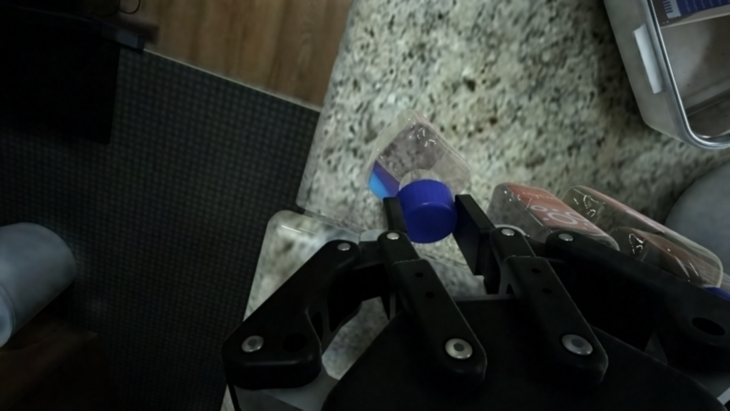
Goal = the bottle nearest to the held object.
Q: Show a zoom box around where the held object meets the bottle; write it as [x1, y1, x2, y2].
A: [350, 150, 450, 250]
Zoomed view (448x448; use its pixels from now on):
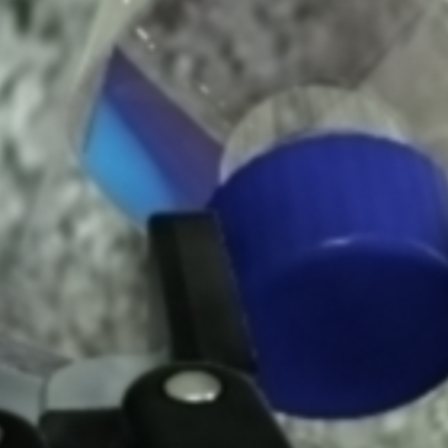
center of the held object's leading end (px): (327, 234)
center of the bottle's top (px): (325, 226)
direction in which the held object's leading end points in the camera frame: [-0.03, -0.70, 0.72]
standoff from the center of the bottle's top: 10.6 mm
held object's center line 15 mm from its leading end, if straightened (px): (337, 280)
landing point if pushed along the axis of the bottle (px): (320, 206)
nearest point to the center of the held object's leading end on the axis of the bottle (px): (331, 255)
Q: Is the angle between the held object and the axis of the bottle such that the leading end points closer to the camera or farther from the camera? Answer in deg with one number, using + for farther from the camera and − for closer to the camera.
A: -25
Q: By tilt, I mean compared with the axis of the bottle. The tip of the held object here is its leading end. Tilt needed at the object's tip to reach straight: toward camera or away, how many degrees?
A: Away, 25°
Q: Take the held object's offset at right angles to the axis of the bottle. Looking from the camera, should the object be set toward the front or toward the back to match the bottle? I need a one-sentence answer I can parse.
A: It should be set toward the back.
